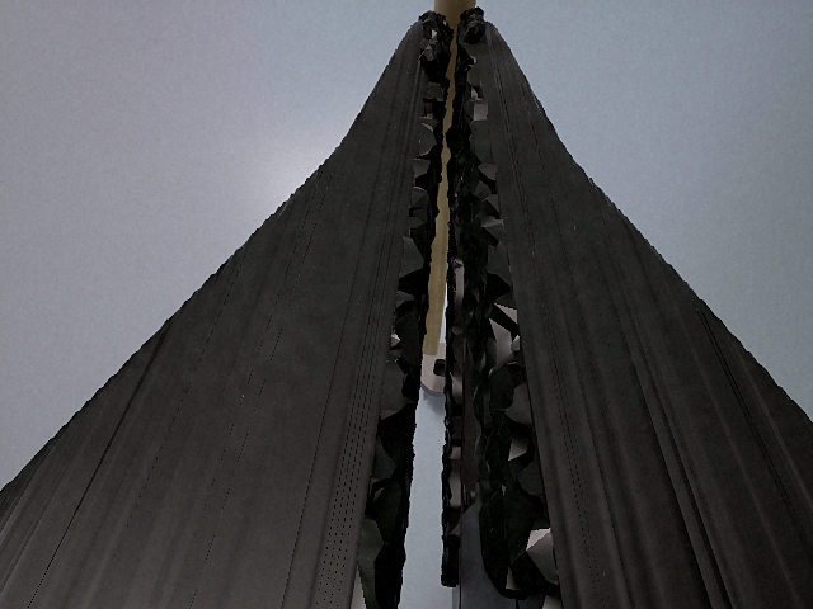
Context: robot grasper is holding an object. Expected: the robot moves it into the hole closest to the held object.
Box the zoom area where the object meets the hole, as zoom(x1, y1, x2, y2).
zoom(360, 300, 490, 430)
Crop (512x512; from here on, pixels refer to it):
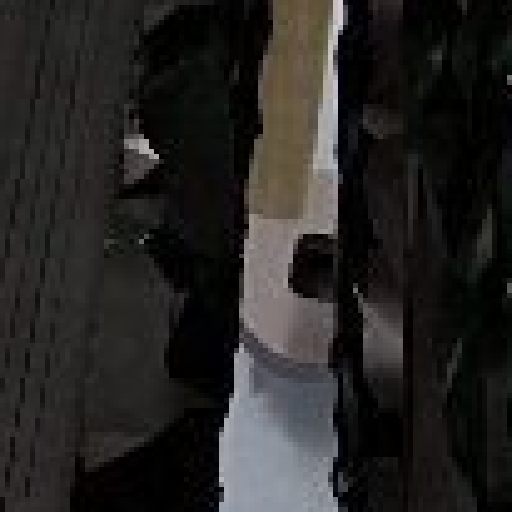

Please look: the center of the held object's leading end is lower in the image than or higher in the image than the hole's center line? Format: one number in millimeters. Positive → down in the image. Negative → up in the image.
-5

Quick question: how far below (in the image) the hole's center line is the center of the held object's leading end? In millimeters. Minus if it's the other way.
-5

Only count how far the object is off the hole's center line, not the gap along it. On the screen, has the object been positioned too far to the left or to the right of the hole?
It has been positioned too far to the left.

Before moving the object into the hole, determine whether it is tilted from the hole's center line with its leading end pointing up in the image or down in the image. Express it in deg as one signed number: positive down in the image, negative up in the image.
7

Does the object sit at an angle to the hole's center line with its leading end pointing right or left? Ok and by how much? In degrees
0°

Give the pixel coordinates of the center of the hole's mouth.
(324, 267)

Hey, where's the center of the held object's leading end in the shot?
(275, 188)

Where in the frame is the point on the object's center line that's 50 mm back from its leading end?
(286, 40)

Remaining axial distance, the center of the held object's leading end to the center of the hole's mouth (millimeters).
Can't tell exactly from nearly end-on: roughly 22 to 52 mm. A side view would settle it.
